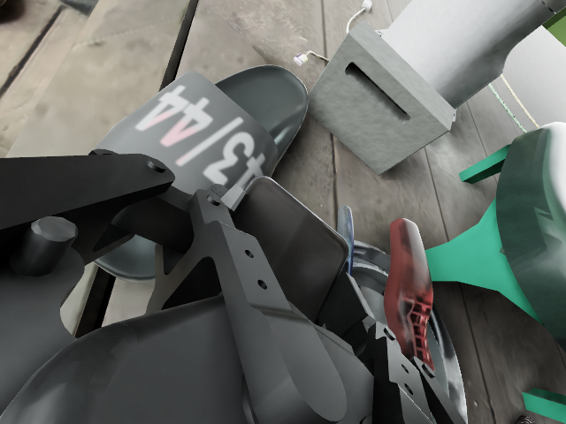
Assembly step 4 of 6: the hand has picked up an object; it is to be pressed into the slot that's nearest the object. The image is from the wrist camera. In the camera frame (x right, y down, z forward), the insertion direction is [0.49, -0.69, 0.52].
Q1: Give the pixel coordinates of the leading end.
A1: [307, 209]

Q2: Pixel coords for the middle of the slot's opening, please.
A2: [377, 95]

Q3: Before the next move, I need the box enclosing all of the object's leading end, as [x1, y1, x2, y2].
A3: [265, 173, 347, 242]

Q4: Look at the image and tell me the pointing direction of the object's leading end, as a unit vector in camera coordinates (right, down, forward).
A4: [0.52, -0.77, 0.37]

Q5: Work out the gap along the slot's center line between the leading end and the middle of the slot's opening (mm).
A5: 152

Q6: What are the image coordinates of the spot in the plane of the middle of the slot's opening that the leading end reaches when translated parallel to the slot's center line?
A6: [380, 95]

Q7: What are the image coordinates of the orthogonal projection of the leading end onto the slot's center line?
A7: [302, 207]

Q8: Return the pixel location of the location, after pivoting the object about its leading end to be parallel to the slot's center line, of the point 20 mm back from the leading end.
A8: [290, 235]

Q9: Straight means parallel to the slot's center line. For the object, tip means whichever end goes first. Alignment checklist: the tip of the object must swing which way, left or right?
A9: left

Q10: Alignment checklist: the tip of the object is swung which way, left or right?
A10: right

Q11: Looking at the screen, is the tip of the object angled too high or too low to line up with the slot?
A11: Too high

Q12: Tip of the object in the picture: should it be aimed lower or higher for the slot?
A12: lower

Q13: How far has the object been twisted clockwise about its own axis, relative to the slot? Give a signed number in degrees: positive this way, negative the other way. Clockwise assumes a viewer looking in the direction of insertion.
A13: 4

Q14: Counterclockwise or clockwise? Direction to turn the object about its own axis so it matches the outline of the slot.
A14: Counterclockwise

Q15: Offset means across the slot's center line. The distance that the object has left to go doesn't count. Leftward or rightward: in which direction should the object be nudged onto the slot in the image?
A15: Leftward

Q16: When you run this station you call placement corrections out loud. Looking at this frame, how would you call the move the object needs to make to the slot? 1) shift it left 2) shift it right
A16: 1

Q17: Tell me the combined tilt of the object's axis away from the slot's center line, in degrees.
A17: 10
